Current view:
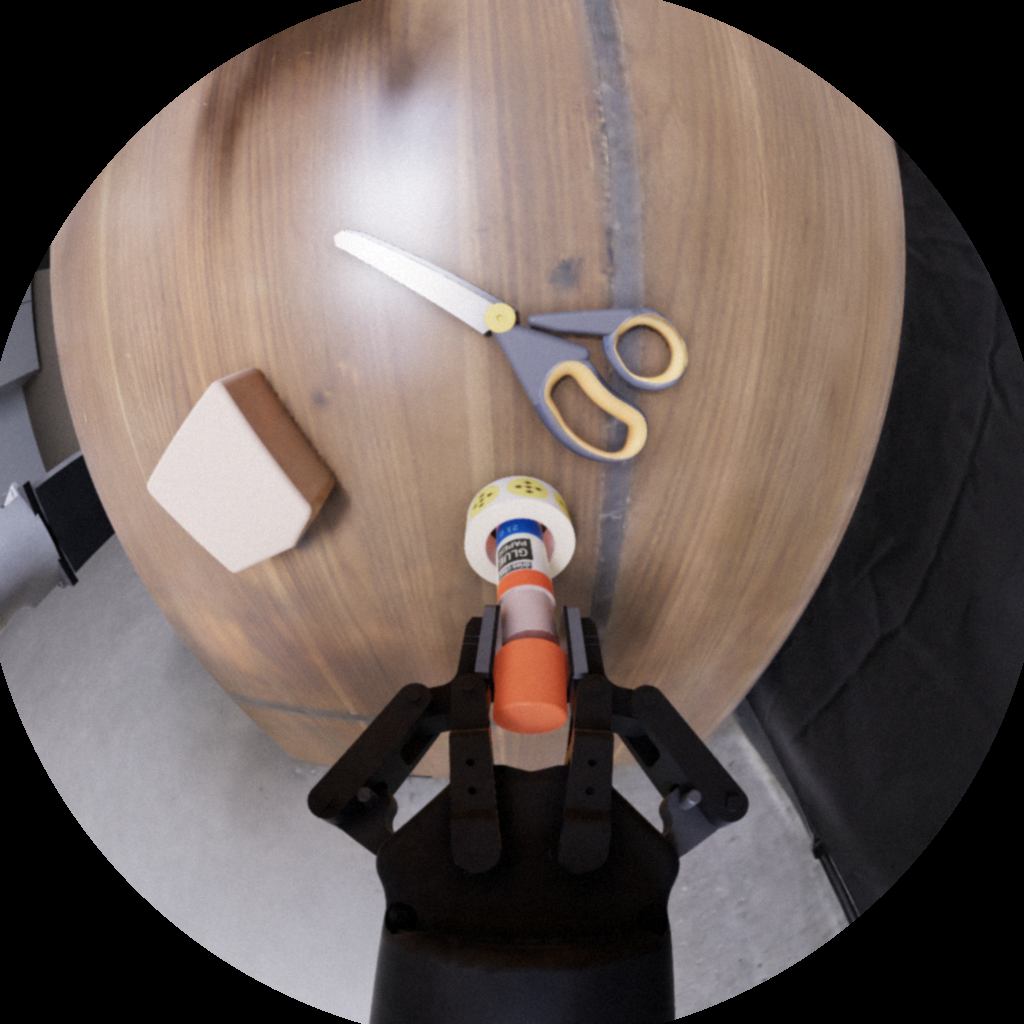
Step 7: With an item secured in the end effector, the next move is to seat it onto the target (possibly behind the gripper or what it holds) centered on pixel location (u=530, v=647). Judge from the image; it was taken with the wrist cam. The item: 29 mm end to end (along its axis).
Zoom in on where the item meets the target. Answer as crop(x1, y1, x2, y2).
crop(450, 560, 610, 720)
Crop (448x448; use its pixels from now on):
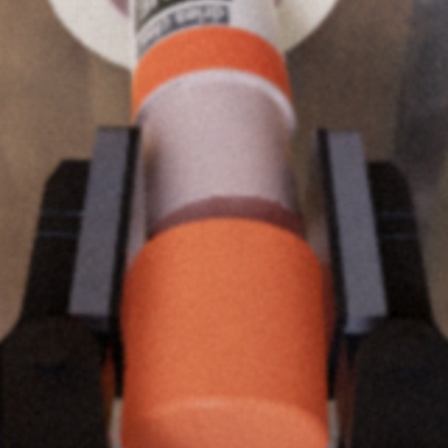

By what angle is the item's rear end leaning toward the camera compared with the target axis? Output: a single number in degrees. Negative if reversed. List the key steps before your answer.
If it were straight, the item would be seen about 55° from end-on
It's seen about 55° from end-on
Its rear end leans 55 - 55 = 0°
Final answer: 0

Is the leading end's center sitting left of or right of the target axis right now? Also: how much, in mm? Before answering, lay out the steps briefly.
Leading end at [226, 275], target at [226, 245]
Gap along the axis ≈ 6.8 mm
Pushed straight on, it lands at [222, 238]
Its miss has a component of 2.8 px left
Scale that way ≈ 6.73 px/mm
Offset = 2.8 / 6.73 = 0.4 mm
Final answer: Left, 0.4 mm
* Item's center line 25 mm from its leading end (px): [224, 427]
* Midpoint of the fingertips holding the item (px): [227, 196]
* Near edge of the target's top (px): [221, 194]
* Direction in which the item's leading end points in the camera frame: [0.04, -0.53, 0.85]
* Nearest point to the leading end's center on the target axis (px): [229, 281]
